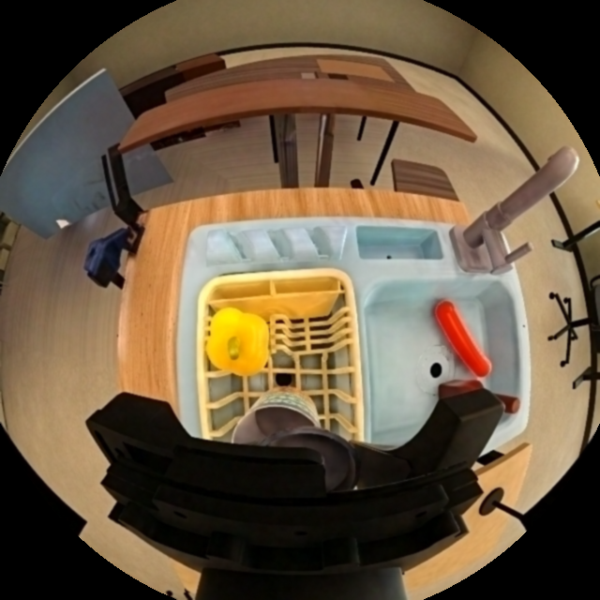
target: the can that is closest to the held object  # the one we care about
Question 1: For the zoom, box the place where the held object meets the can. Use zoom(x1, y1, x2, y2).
zoom(190, 340, 410, 560)
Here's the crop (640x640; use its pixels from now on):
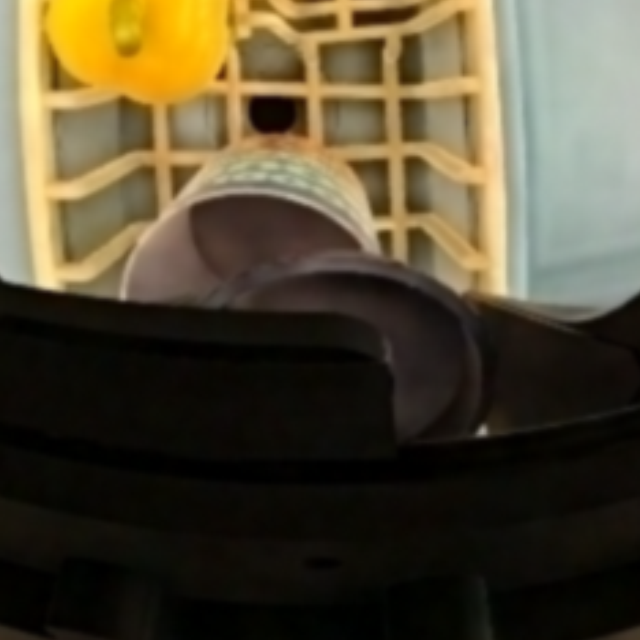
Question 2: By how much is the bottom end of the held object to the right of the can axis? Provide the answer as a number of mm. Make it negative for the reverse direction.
17.6
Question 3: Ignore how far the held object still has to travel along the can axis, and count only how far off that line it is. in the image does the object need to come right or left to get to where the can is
left
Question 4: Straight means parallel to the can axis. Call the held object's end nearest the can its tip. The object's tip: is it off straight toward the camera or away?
Toward, by 5°.
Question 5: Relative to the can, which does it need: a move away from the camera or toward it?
toward
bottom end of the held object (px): (331, 365)
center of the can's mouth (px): (254, 313)
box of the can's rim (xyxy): [126, 191, 387, 417]
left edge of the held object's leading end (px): (192, 351)
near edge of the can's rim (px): (264, 192)
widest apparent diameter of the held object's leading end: 275 px
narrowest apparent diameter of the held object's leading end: 209 px
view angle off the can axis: 25°
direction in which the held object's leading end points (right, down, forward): [0.00, 0.14, 0.99]
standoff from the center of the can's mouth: 10.4 mm
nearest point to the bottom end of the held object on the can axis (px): (250, 332)
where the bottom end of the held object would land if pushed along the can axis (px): (330, 344)
